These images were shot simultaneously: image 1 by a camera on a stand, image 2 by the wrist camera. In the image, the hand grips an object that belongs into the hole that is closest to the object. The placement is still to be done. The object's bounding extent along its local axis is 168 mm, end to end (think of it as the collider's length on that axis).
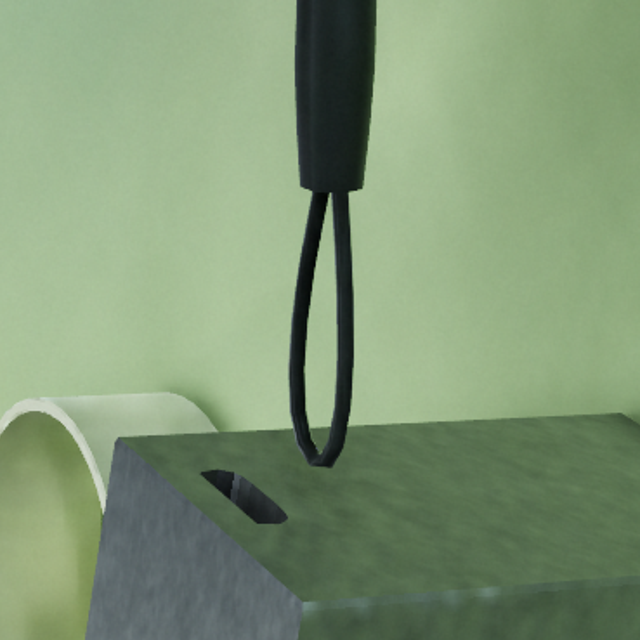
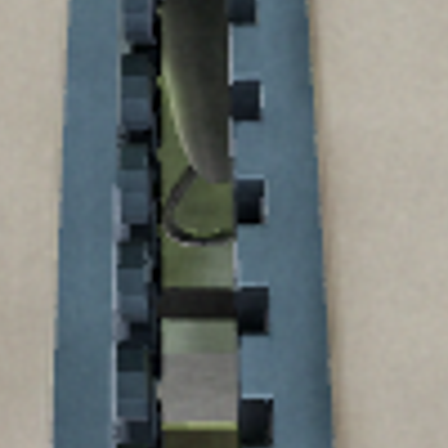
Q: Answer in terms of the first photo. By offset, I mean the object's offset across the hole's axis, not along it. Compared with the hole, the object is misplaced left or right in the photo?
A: Right
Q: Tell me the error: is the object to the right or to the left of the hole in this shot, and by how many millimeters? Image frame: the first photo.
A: To the right, 5.3 millimeters
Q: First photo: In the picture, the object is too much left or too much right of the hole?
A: Too much right
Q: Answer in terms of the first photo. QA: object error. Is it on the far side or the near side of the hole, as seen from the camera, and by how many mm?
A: Far side, 2.9 mm
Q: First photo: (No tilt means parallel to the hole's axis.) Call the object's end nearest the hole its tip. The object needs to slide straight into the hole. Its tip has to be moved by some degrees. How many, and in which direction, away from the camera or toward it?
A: 3 degrees, toward the camera.
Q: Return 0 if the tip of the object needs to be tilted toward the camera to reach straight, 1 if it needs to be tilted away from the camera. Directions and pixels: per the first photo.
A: 0
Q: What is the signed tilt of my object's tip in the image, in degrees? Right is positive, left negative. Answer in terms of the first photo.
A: 6°
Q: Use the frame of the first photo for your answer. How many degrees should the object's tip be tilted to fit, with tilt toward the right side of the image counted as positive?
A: -6°
